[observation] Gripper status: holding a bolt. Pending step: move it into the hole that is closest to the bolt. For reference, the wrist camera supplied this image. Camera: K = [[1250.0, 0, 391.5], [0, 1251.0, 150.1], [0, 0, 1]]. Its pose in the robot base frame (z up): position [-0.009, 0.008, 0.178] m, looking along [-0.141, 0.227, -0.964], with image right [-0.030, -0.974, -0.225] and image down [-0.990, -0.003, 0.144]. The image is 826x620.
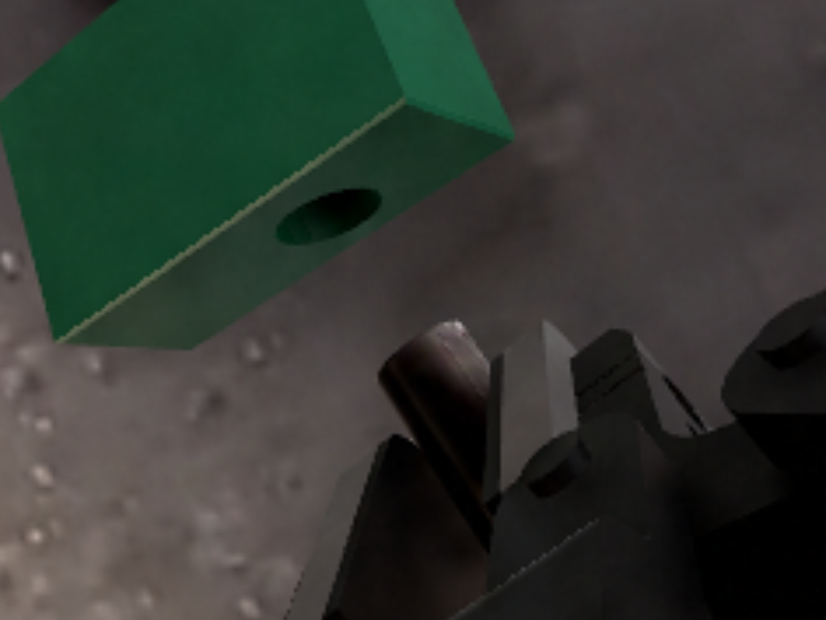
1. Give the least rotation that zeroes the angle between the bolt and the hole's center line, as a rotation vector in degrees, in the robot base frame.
[-6, -1, -11]
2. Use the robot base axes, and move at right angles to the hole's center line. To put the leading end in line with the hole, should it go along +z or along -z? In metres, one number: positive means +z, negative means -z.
0.0013
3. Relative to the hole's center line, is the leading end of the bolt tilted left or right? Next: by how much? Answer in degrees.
Left, 12 deg
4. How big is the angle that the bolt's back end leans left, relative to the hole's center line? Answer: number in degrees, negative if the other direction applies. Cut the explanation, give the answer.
-12
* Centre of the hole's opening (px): [328, 217]
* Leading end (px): [418, 352]
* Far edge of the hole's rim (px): [337, 236]
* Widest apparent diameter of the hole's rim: 112 px
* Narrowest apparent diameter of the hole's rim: 43 px
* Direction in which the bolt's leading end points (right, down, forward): [-0.53, -0.73, 0.43]
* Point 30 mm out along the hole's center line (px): [423, 470]
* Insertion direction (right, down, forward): [-0.35, -0.84, 0.41]
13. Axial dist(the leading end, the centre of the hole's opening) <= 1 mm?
No
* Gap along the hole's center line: 0.0182 m
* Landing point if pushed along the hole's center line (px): [361, 205]
